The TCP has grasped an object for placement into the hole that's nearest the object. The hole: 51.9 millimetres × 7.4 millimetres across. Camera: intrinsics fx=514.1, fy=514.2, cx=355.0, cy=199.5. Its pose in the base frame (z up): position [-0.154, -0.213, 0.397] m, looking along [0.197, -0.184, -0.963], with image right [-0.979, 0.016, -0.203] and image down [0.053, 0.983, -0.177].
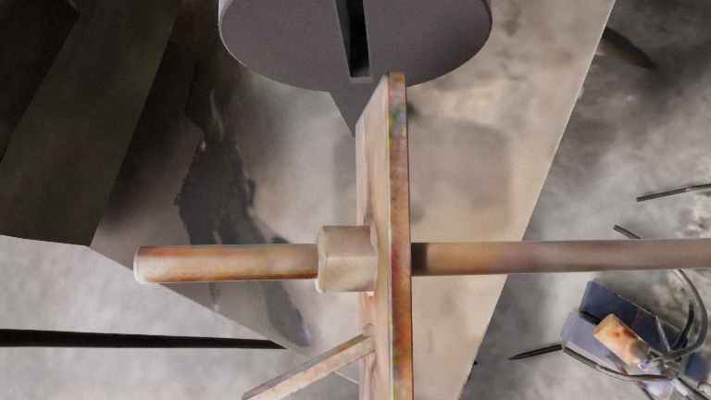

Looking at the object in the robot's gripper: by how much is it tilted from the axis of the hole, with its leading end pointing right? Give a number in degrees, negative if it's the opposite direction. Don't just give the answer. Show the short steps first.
Leading end at (376,101)
50 mm back along its center line: (381,259)
If it were straight, that would be at (380,259)
The difference has a component of 0.9 px right
At about 3.33 px/mm, that's 0.9 / 3.33 = 0.3 mm
Its back end leans asin(0.3 / 50) = 0° that way
Final answer: 0
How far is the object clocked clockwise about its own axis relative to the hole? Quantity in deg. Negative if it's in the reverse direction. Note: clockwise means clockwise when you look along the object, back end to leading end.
13
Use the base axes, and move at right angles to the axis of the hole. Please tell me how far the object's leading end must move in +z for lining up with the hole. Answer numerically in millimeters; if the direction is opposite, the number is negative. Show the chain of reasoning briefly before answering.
Move right ≈ -6.3 mm, along [-0.98, 0.00, -0.17]
Move away from the camera ≈ -5.8 mm, along [0.17, 0.00, -0.98]
z: -6.3 × -0.17 + -5.8 × -0.98 = 6.8 mm
Final answer: 6.8
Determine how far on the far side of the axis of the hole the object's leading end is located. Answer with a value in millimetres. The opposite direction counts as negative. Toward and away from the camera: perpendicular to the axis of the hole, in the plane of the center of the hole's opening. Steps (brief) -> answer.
Leading end at (376,101), hole at (355,42)
Gap along the axis ≈ 17.1 mm
Pushed straight in, it lands at (375,50)
Its miss has a component of 8.7 px away from the camera
Scale that way ≈ 1.5 px/mm
Offset = 8.7 / 1.5 = 5.8 mm
Final answer: 5.8
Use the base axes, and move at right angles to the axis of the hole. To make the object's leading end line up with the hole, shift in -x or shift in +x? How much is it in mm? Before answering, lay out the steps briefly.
Move right ≈ -6.3 mm, along [-0.98, 0.00, -0.17]
Move away from the camera ≈ -5.8 mm, along [0.17, 0.00, -0.98]
x: -6.3 × -0.98 + -5.8 × 0.17 = 5.2 mm
Final answer: +x, 5.2 mm
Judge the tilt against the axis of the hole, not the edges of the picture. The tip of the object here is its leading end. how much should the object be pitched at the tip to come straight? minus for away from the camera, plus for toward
-2°
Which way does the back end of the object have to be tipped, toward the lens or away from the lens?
Toward the lens
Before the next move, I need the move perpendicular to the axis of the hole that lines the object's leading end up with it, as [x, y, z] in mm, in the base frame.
[5.2, 0.0, 6.9]
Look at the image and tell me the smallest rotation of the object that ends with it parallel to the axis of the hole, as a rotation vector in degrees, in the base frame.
[2, 0, 0]
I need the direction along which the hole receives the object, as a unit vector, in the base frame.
[0.00, -1.00, 0.00]
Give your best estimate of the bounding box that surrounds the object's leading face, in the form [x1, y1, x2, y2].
[354, 68, 406, 124]
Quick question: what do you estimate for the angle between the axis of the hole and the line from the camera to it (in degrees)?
62°
